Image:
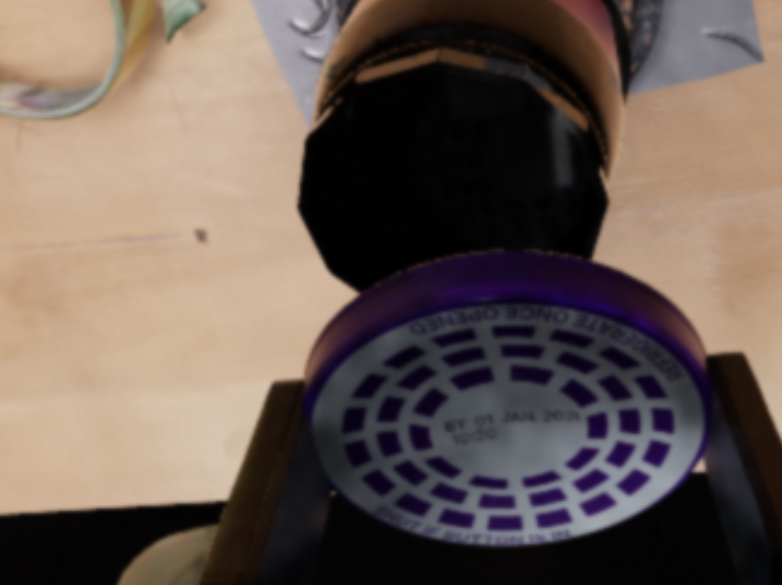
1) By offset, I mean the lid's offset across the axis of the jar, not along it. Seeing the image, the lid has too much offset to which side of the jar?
The right
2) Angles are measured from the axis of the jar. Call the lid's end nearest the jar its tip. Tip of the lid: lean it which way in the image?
Right
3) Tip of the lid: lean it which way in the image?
Right
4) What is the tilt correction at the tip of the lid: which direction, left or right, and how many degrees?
Right, 5°
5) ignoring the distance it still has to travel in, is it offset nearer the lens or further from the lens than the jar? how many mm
further from the lens, 15 mm
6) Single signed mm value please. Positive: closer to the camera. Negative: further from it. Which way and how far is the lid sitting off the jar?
-15
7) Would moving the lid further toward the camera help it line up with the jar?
Yes
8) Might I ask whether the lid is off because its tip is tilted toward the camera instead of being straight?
Yes
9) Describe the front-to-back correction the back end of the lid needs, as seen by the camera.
Leaning toward the camera
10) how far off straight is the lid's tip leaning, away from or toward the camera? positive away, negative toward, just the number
-8°
